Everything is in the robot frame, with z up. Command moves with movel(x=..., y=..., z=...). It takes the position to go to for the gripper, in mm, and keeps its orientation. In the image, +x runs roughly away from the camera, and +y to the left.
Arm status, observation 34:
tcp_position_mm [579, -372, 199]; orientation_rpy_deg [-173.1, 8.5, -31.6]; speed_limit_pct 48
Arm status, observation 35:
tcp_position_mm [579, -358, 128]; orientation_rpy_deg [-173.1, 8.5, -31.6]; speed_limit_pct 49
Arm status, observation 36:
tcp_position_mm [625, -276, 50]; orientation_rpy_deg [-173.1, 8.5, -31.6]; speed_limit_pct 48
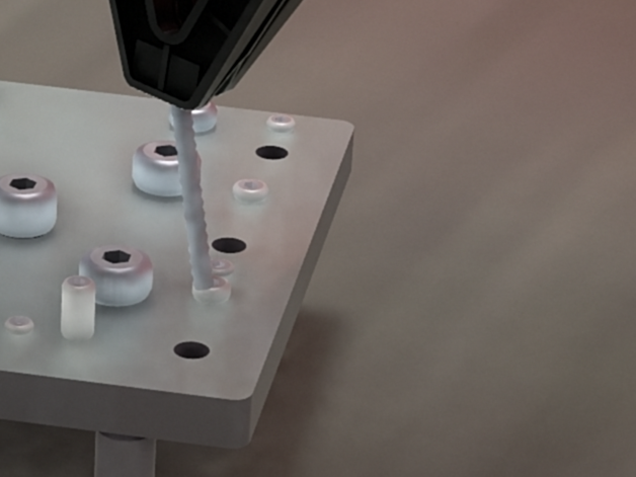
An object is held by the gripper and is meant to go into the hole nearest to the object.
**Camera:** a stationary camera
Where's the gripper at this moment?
[625, -276, 50]
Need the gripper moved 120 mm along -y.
movel(x=625, y=-396, z=50)
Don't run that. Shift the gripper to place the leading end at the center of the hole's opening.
movel(x=626, y=-274, z=38)
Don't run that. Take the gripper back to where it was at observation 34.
movel(x=579, y=-372, z=199)
